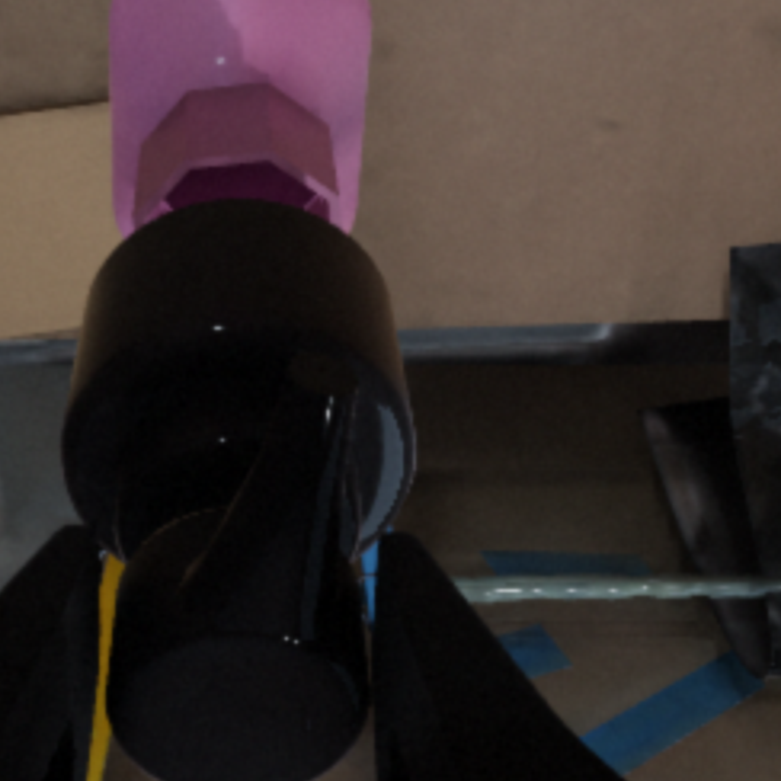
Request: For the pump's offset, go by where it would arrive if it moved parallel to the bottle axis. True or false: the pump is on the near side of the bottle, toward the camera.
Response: True
